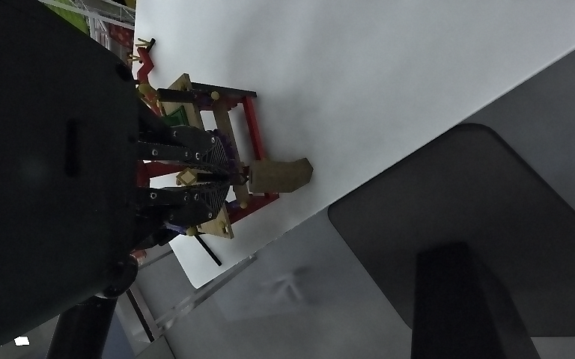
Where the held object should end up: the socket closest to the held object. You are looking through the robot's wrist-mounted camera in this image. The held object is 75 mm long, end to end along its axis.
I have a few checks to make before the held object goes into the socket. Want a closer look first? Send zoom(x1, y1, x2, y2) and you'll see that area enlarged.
zoom(190, 130, 290, 230)
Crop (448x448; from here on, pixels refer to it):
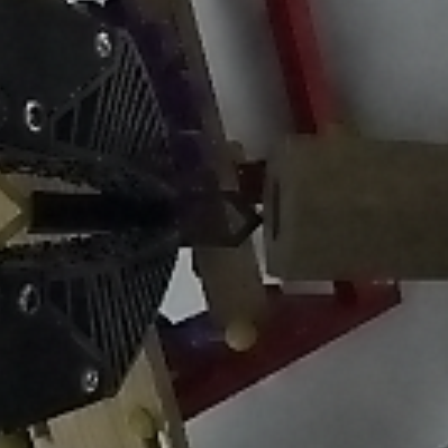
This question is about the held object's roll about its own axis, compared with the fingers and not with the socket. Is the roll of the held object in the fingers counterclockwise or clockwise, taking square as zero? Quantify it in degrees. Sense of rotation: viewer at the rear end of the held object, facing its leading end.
Hard to tell from this view: somewhere between 4 deg clockwise and 24 deg counterclockwise. I'd look again from closer, or from another side.
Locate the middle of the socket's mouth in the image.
x=275, y=208
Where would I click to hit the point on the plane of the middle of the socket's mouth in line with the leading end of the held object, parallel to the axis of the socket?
x=274, y=220
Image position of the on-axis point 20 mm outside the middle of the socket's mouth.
x=198, y=206
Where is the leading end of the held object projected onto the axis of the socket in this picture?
x=263, y=207
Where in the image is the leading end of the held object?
x=262, y=220
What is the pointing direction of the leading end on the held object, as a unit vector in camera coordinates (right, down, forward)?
[0.85, 0.03, 0.53]
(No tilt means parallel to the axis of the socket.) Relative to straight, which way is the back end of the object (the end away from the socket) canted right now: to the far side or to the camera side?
Camera side
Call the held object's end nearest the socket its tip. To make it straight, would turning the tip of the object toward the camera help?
Yes
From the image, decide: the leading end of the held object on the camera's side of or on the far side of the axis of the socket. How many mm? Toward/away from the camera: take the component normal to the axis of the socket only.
Unclear from this view: probably between 13.0 mm to the camera's side and 5.0 mm to the far side. I'd look again from closer, or from another side.
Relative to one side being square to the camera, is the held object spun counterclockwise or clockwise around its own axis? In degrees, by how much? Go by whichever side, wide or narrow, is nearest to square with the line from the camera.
Unclear from this view: probably between 3 deg counterclockwise and 31 deg counterclockwise. A closer look or another angle would help.
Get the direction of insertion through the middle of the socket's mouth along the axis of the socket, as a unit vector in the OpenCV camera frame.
[0.92, 0.02, 0.39]
